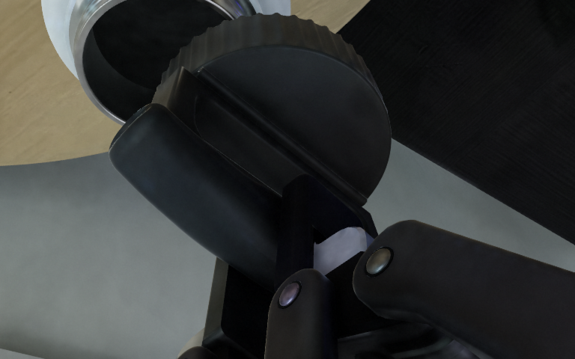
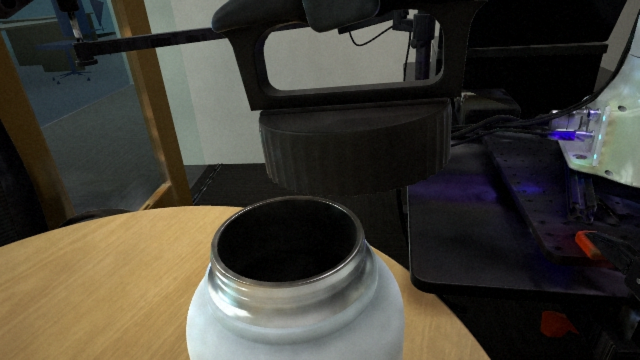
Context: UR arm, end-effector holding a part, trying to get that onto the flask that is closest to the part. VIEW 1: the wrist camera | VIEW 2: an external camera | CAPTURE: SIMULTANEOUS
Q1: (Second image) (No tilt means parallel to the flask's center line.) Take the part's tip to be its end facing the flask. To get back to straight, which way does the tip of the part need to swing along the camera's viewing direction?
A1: Away from the camera
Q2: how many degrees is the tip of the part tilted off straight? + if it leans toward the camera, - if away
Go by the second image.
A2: +4°
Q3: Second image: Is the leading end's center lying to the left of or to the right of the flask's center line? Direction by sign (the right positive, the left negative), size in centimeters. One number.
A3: 2.77
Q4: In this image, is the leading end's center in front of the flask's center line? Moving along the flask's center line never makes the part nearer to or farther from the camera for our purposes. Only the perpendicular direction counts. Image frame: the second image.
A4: No
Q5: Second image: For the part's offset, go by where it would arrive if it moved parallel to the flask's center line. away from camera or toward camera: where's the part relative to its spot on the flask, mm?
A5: away from camera, 12.7 mm
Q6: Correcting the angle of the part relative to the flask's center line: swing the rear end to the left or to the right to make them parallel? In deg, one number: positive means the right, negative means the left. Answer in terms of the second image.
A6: 4
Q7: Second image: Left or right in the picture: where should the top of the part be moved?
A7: Right
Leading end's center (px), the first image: (266, 118)
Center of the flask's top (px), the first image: (168, 70)
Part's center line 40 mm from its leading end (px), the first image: (278, 201)
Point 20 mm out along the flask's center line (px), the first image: (166, 107)
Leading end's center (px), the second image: (356, 157)
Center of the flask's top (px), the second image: (288, 232)
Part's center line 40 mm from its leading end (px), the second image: (346, 47)
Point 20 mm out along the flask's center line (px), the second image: (282, 186)
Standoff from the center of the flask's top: 2.38 cm
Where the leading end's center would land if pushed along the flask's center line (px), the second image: (356, 210)
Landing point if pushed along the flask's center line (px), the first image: (260, 75)
